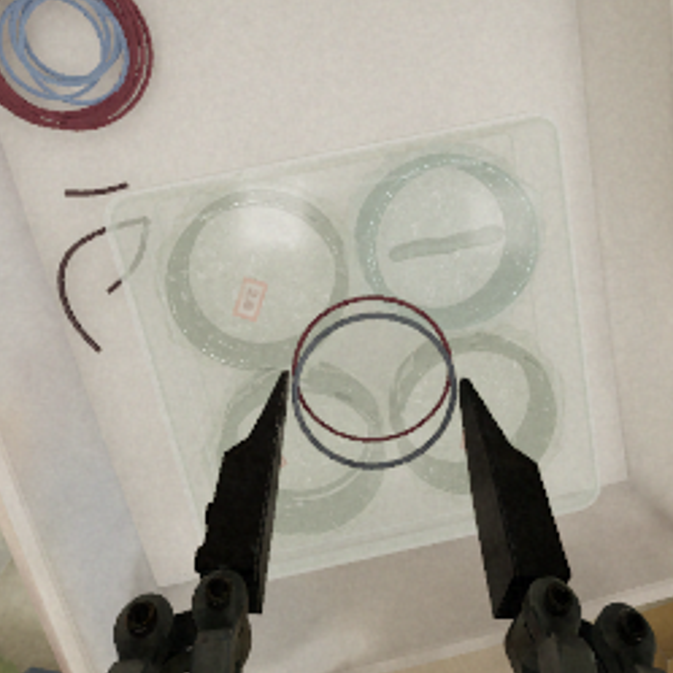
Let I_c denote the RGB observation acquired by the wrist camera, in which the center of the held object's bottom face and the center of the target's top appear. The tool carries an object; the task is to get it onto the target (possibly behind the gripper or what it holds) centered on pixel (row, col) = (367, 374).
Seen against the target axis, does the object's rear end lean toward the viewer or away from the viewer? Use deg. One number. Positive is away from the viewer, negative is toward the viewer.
-3.0
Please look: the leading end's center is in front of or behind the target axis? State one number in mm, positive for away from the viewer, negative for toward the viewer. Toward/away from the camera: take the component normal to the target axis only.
-0.8
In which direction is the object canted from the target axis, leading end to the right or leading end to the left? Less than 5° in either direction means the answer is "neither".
neither
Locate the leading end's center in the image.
(374, 391)
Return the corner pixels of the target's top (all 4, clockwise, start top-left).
(94, 198), (560, 106), (605, 507), (213, 595)
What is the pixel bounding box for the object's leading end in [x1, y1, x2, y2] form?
[292, 312, 455, 467]
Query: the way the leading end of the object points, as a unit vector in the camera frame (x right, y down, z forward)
[-0.05, -0.15, 0.99]
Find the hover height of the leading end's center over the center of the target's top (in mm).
18.5
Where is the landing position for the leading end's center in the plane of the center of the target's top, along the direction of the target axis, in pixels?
(369, 366)
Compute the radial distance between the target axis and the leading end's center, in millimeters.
1.7
